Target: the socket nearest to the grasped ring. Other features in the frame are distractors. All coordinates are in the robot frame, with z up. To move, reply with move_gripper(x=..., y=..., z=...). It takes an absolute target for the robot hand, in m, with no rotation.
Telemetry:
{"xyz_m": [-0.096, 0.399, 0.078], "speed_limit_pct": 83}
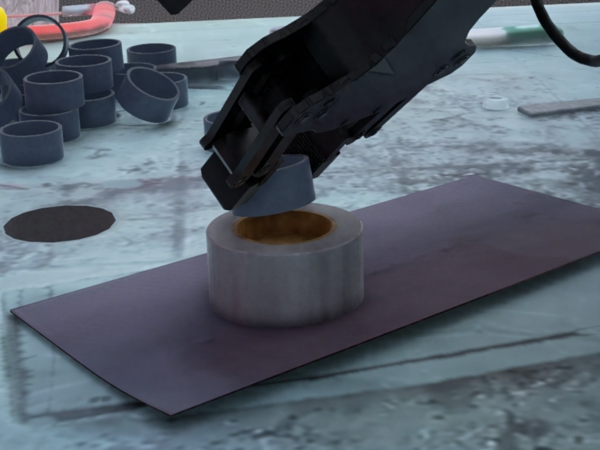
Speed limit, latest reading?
83%
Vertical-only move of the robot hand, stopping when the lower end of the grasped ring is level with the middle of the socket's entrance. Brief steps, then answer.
Now at [-0.096, 0.399, 0.078]
Move by [0.000, 0.000, -0.005]
x: -0.096 + 0.000 = -0.096
y: 0.399 + 0.000 = 0.399
z: 0.078 - 0.005 = 0.073
Final answer: move_gripper(x=-0.096, y=0.399, z=0.073)
